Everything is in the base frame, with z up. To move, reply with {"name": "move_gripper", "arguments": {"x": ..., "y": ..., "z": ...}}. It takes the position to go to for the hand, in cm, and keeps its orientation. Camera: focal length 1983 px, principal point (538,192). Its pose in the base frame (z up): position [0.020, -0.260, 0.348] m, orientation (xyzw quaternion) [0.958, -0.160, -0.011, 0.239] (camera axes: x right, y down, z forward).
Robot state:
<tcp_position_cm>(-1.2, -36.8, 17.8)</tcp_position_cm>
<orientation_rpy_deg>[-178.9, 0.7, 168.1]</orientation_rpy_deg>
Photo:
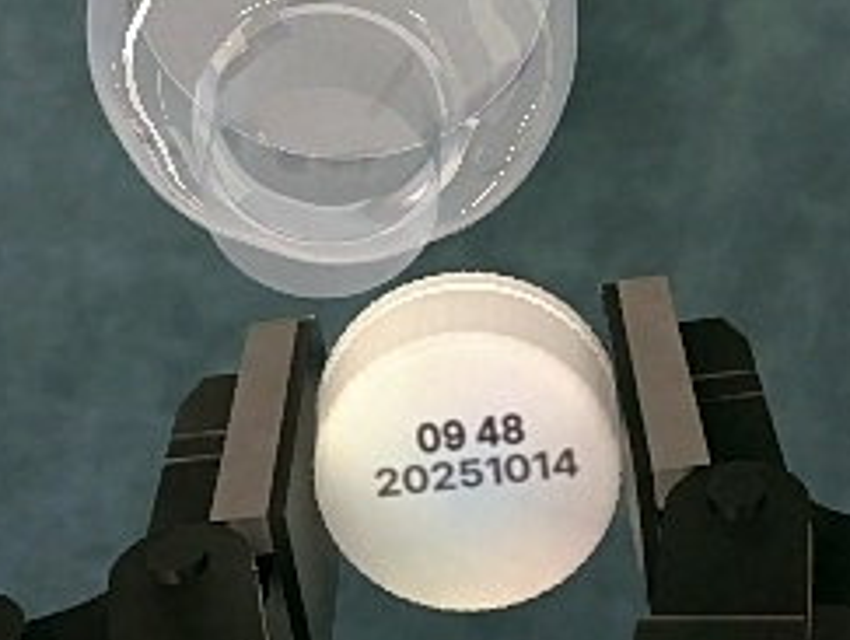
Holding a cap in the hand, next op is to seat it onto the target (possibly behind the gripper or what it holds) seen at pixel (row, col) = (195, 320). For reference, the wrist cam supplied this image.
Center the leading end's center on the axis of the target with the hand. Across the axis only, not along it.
{"name": "move_gripper", "arguments": {"x": -2.1, "y": -34.8, "z": 17.8}}
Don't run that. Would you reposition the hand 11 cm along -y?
{"name": "move_gripper", "arguments": {"x": -1.2, "y": -47.8, "z": 17.8}}
